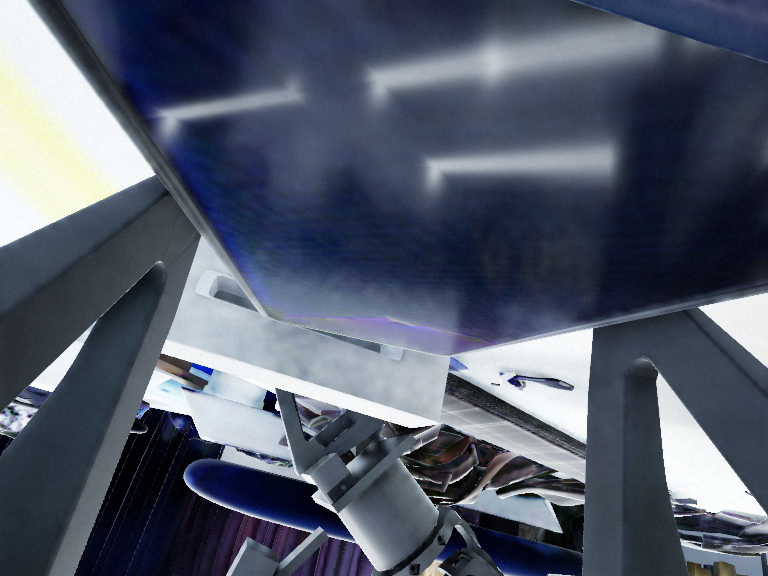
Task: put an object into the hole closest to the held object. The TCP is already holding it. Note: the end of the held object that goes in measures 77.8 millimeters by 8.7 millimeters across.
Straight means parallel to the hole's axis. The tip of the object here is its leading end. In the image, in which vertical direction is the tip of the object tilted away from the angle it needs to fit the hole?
Up

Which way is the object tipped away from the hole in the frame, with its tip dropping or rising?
rising

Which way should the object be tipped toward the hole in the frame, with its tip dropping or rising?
dropping

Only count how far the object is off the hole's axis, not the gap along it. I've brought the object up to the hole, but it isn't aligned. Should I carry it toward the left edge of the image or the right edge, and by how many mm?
The left edge, 20 mm

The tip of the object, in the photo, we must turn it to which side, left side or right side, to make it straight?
left

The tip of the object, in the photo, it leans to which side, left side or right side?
right

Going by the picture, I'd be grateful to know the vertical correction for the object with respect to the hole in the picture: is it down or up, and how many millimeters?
Up, 6 mm

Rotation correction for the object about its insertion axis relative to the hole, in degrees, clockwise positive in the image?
+4.8

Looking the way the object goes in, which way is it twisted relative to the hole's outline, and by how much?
Counterclockwise, 4.8°
